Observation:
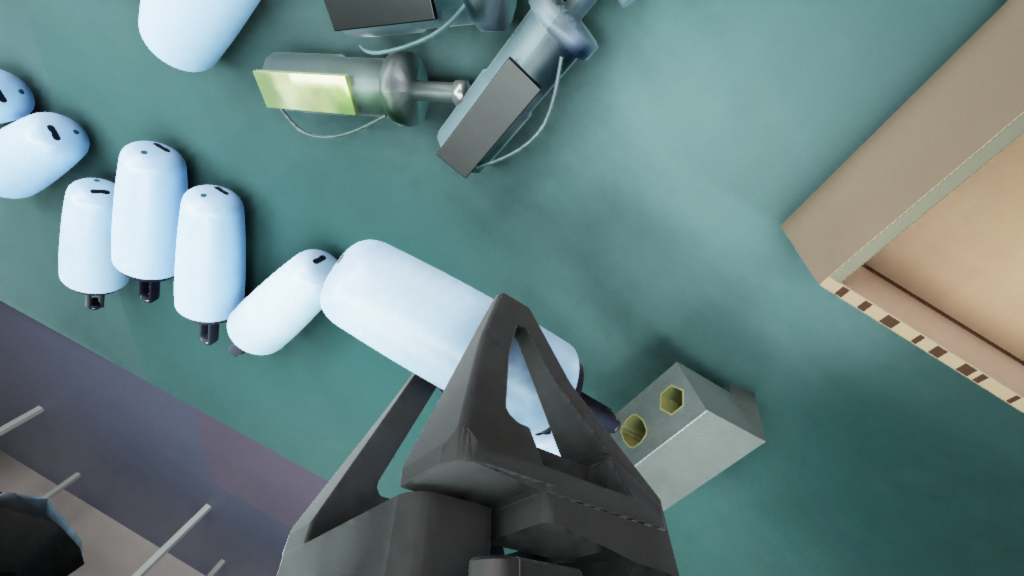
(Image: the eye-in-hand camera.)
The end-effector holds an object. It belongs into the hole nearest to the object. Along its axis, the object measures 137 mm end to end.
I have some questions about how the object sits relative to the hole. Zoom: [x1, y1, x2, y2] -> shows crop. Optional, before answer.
[580, 400, 680, 500]
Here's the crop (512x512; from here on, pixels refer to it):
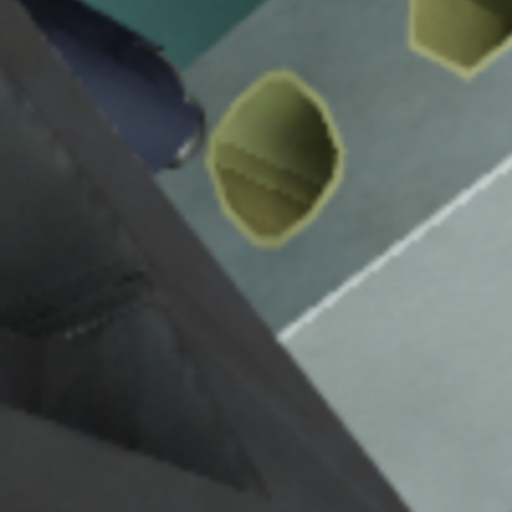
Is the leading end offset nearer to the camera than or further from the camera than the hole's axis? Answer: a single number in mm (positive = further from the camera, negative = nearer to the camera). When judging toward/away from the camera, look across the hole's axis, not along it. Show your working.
Leading end at (191,140), hole at (273,157)
Gap along the axis ≈ 11.7 mm
Pushed straight in, it lands at (282,181)
Its miss has a component of 16.3 px nearer to the camera
Scale that way ≈ 8.57 px/mm
Offset = 16.3 / 8.57 = 1.9 mm
So: -1.9
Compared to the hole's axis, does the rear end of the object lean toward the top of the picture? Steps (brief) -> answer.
Leading end at (191,140)
10 mm back along its center line: (113,96)
If it were straight, that would be at (110,104)
The difference has a component of 8.1 px toward the top of the picture
At about 11.87 px/mm, that's 8.1 / 11.87 = 0.7 mm
Its rear end leans asin(0.7 / 10) = 4° that way, so its leading end points toward the bottom of the picture
So: yes
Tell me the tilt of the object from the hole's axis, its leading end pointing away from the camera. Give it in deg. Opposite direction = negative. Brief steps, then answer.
If it were straight, the object would be seen about 46° from end-on
It's seen about 46° from end-on
Its rear end leans 46 - 46 = 0°
So: 0
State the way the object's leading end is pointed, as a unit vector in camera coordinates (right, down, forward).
[0.77, 0.51, 0.39]
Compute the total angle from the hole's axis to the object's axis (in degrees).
4
